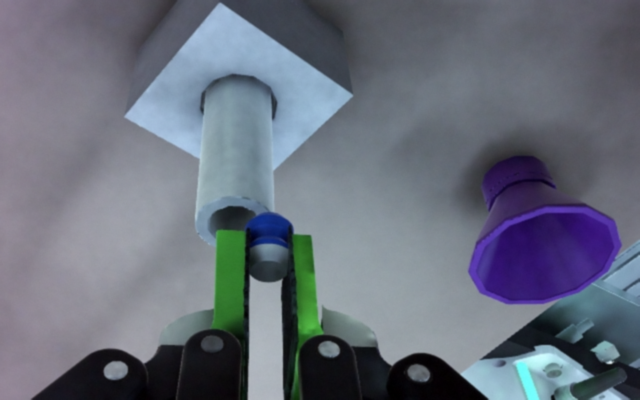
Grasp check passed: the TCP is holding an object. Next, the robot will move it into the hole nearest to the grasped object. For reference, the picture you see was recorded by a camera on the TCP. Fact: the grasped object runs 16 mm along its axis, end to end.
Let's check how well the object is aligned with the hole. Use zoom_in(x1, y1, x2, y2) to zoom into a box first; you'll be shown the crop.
zoom_in(160, 120, 390, 350)
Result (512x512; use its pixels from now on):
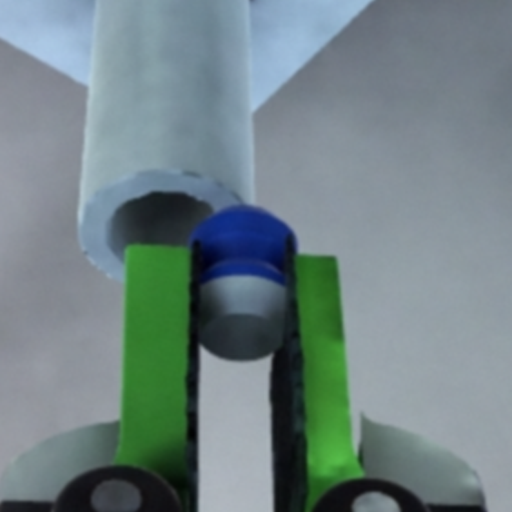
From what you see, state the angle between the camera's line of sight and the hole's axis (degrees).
46°
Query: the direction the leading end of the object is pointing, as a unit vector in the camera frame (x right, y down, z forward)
[-0.03, -0.75, 0.66]
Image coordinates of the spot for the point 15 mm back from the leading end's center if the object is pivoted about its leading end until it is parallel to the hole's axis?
(245, 325)
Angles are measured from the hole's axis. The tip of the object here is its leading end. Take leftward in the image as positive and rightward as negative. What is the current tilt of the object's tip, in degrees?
-2°
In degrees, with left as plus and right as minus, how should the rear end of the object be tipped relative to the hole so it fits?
-2°
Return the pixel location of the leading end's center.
(243, 230)
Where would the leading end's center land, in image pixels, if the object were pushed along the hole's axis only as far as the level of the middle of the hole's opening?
(243, 204)
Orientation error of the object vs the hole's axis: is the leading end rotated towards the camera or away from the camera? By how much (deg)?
Towards, 4°
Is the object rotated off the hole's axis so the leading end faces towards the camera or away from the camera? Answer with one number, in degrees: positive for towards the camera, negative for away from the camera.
4
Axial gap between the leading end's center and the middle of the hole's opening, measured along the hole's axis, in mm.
4.5 mm
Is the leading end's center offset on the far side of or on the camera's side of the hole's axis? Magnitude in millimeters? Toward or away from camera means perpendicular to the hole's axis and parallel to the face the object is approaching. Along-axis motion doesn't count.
Camera's side, 5.4 mm
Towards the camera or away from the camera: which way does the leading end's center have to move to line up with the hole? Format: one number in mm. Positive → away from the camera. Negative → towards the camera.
5.4
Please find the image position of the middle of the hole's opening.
(167, 234)
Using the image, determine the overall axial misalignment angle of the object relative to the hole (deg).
4°
